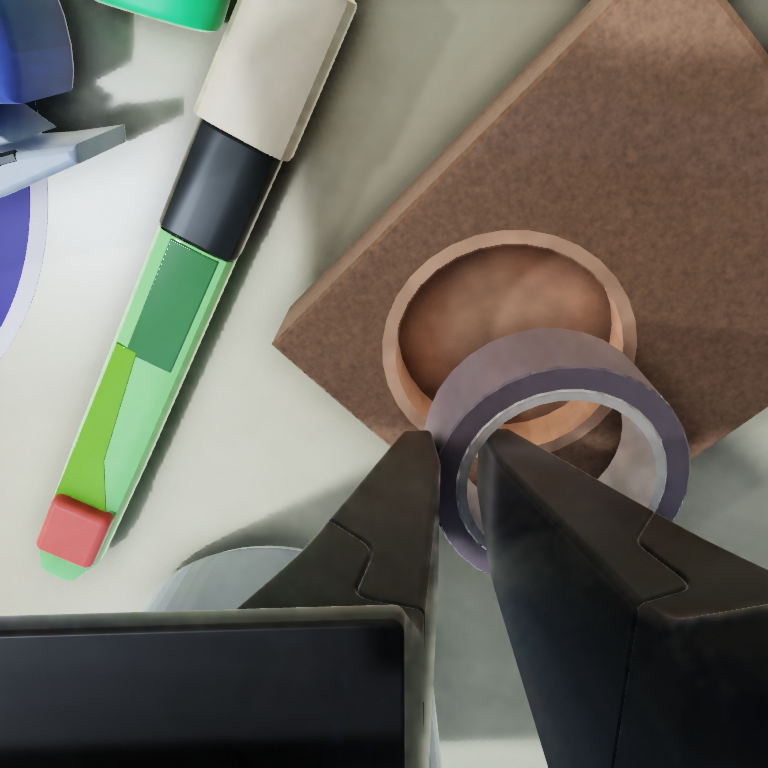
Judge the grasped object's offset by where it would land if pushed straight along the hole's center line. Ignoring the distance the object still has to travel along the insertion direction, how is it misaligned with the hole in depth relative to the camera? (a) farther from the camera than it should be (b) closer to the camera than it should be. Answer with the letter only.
a

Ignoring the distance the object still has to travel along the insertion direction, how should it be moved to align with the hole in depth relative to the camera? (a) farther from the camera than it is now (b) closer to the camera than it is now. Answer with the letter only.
b

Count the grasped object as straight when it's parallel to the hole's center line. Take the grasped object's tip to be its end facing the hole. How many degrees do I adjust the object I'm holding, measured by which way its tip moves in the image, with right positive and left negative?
5.8°

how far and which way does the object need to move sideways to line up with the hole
2 mm left
